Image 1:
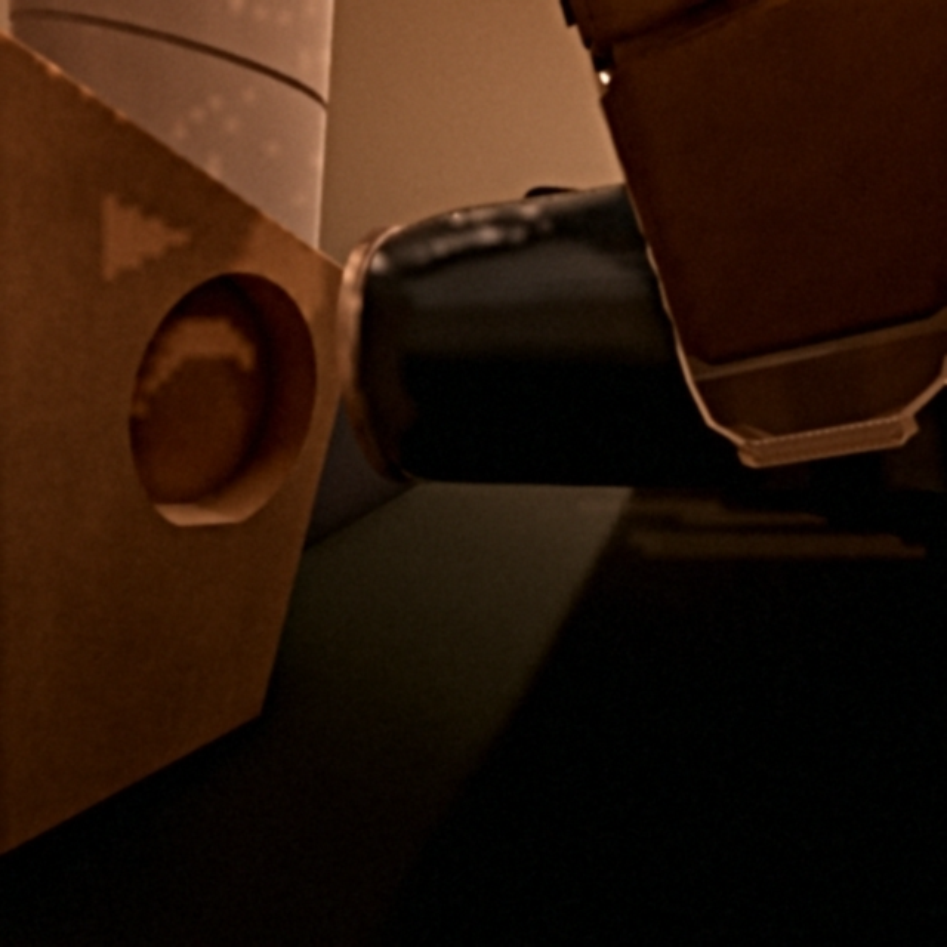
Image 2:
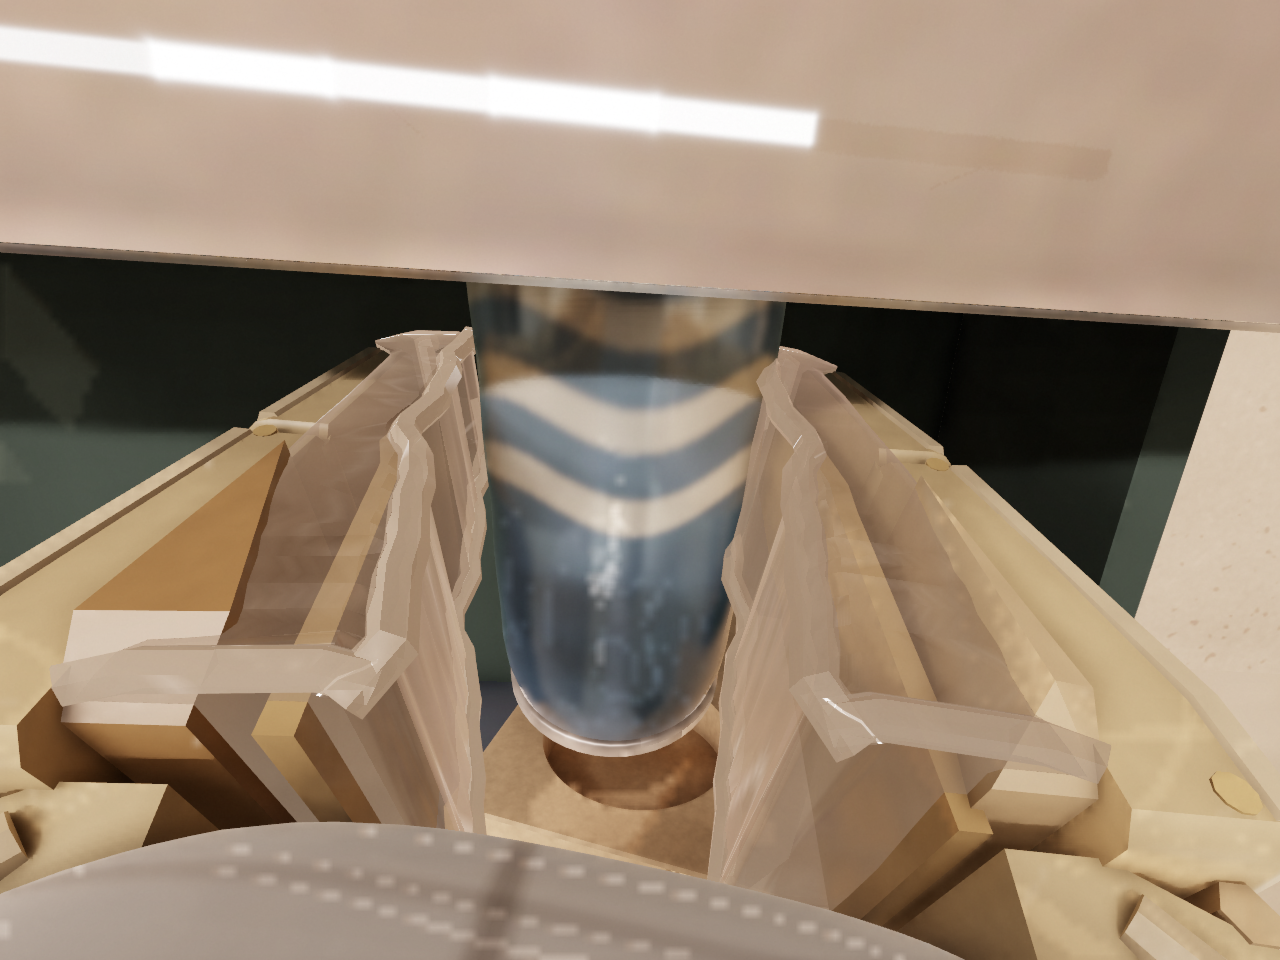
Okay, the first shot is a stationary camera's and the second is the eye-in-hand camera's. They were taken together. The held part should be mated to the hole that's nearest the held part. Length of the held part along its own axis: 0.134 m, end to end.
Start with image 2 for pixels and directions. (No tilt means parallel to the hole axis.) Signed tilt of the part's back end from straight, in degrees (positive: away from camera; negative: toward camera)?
-14°
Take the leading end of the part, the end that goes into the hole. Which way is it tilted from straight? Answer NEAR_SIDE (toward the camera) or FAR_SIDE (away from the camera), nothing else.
FAR_SIDE
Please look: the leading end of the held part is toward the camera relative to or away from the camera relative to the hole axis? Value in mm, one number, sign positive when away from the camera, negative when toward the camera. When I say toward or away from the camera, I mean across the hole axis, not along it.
-16.5
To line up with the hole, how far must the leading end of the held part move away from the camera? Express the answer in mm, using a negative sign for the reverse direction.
+16.5
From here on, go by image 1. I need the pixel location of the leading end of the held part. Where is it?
[406, 360]
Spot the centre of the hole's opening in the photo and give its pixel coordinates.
[240, 406]
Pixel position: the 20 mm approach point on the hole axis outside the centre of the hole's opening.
[318, 427]
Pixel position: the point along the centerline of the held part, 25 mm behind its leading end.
[525, 353]
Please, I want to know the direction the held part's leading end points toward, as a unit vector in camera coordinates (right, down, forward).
[-0.93, -0.01, 0.36]
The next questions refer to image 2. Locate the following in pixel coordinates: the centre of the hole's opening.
[637, 732]
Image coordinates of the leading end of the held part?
[615, 664]
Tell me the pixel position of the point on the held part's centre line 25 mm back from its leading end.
[617, 588]
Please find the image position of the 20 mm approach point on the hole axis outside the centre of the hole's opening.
[640, 674]
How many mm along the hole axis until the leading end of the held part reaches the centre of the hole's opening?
34.1 mm
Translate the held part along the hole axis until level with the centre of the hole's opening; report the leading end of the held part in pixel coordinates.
[610, 774]
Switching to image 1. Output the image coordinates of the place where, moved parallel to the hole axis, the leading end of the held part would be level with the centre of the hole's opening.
[267, 328]
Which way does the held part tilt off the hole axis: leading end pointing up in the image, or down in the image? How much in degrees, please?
14° down
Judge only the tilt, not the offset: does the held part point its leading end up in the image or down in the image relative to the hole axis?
down
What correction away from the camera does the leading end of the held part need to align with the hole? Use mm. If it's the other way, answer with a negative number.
-3.4
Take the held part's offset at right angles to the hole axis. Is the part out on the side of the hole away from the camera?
Yes
